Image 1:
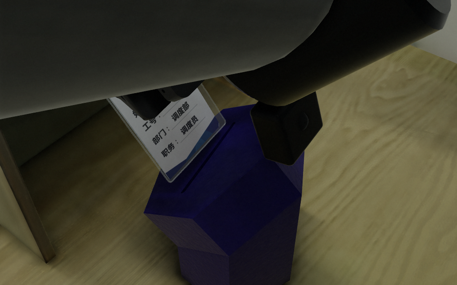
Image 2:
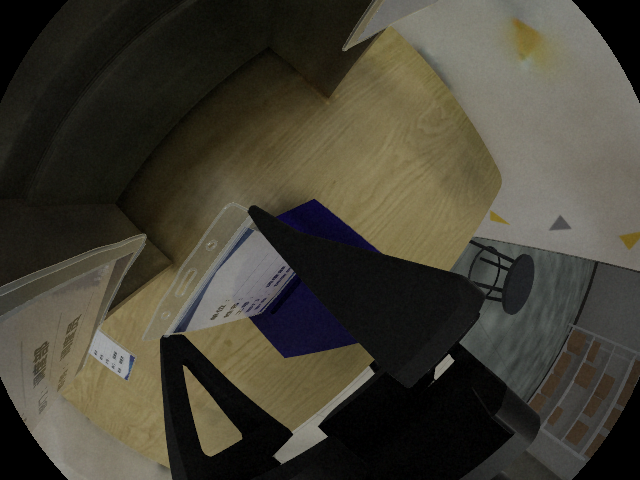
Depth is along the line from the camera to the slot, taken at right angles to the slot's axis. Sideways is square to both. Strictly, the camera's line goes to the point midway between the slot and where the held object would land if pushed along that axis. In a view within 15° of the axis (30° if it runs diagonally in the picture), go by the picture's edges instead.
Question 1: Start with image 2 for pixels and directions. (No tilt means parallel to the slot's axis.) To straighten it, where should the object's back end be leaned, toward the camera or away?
It should be leaned away from the camera.
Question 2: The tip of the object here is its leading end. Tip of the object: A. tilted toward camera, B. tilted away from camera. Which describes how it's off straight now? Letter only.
B
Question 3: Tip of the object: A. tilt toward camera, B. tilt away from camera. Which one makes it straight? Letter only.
A
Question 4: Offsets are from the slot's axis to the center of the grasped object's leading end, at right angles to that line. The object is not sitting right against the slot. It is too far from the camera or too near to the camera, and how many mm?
Too far from the camera, by 4 mm.
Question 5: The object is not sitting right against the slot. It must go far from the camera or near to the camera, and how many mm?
Near to the camera, by 4 mm.
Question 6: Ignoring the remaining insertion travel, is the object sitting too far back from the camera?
Yes.
